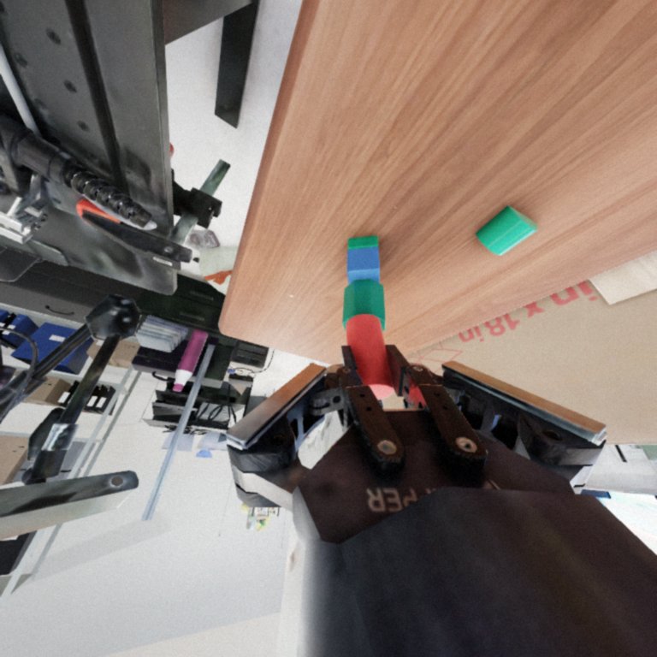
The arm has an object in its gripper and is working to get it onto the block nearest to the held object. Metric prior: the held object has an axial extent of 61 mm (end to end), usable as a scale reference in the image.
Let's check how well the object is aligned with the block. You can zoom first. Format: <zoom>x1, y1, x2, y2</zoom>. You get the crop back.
<zoom>310, 280, 450, 420</zoom>
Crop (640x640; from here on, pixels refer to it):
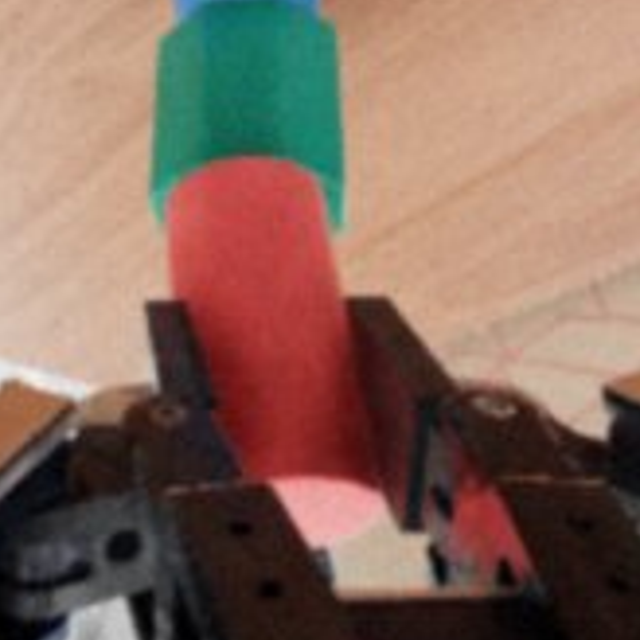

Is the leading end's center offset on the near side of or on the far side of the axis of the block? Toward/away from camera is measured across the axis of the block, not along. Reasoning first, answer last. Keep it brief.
Leading end at [243, 206], block at [248, 214]
Gap along the axis ≈ 3.3 mm
Pushed straight on, it lands at [242, 192]
Its miss has a component of 22.9 px to the near side
Scale that way ≈ 2.72 px/mm
Offset = 22.9 / 2.72 = 8.4 mm
=> near side

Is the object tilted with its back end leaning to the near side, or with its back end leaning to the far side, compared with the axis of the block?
near side

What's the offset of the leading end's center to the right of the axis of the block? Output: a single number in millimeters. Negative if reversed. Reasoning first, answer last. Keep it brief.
Leading end at [243, 206], block at [248, 214]
Gap along the axis ≈ 3.3 mm
Pushed straight on, it lands at [242, 192]
Its miss has a component of 5.2 px left
Scale that way ≈ 5.21 px/mm
Offset = 5.2 / 5.21 = 1.0 mm
=> -1.0
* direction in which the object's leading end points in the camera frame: [-0.01, -0.79, 0.61]
